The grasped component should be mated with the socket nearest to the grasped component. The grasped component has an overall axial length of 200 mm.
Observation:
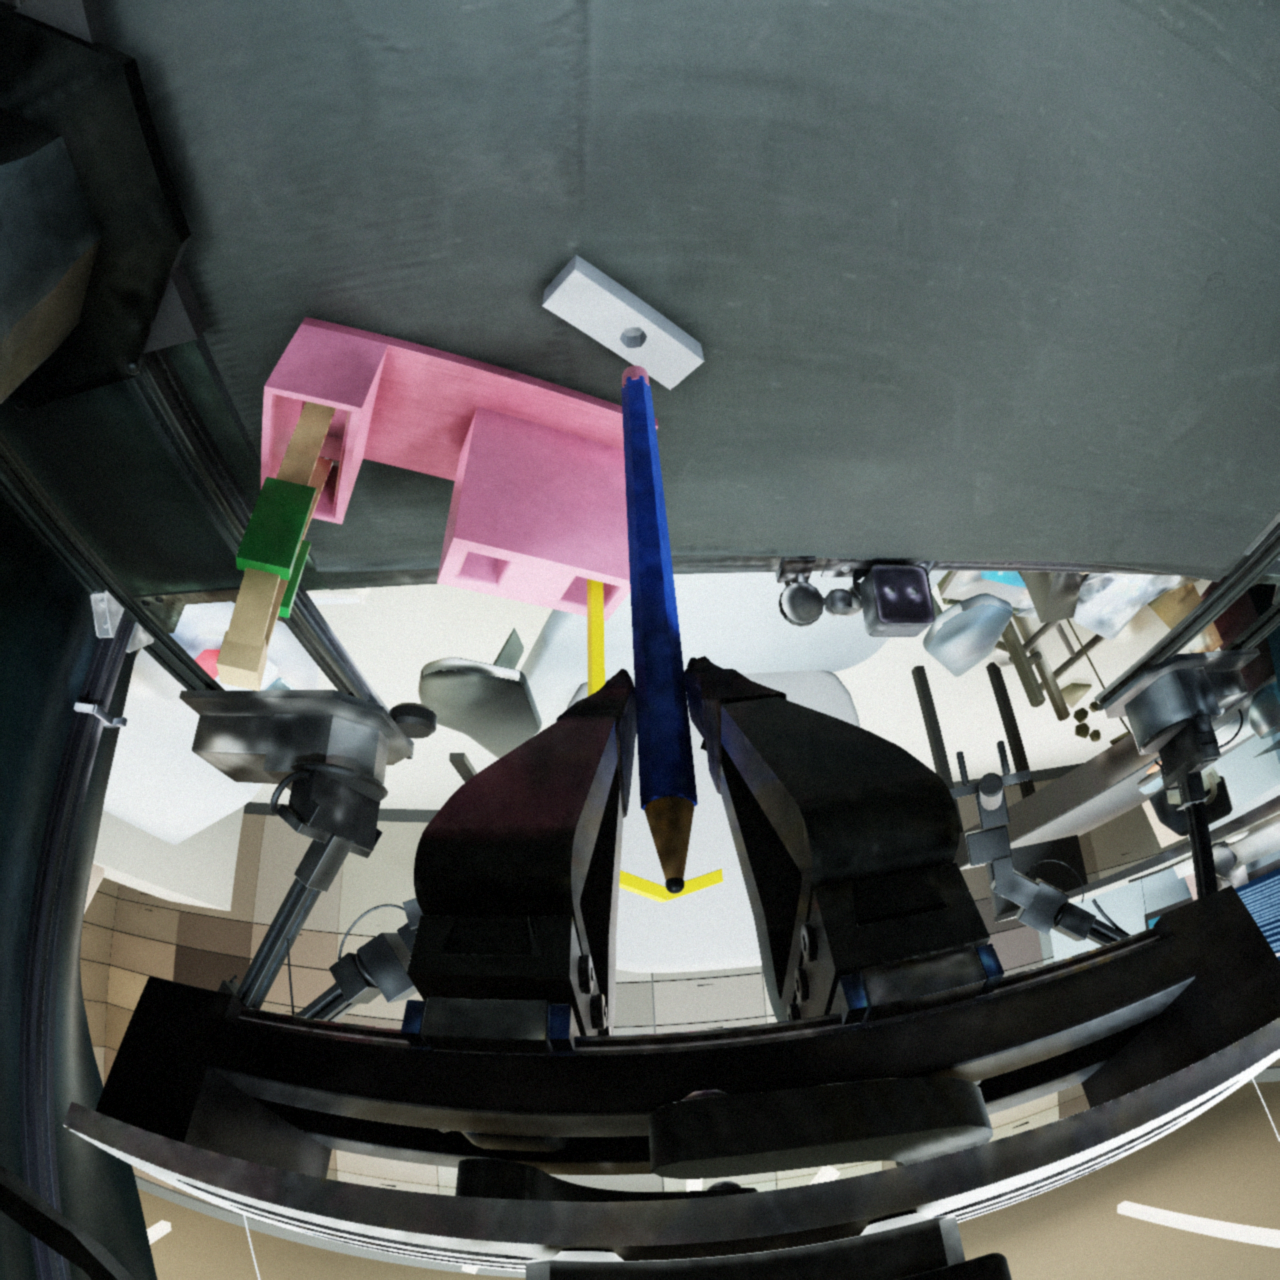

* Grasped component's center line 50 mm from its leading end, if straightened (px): (640, 459)
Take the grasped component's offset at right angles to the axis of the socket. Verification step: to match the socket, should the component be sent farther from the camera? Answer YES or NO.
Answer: YES
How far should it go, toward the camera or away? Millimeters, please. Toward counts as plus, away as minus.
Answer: -3 mm
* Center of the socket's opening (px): (633, 337)
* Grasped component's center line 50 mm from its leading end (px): (640, 440)
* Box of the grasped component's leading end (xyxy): [621, 364, 648, 387]
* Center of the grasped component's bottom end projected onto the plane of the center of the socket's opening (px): (631, 332)
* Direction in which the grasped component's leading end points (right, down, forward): [-0.04, -0.76, 0.65]
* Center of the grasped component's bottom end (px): (635, 376)
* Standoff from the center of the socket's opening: 34 mm
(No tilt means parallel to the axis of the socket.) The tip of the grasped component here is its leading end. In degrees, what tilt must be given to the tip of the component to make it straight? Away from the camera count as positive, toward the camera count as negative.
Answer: -10°
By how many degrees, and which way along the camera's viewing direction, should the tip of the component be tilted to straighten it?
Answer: 10° toward the camera
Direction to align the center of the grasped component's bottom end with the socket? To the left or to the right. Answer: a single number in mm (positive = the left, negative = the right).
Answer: 0
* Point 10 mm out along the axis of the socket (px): (634, 349)
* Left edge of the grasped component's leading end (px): (621, 377)
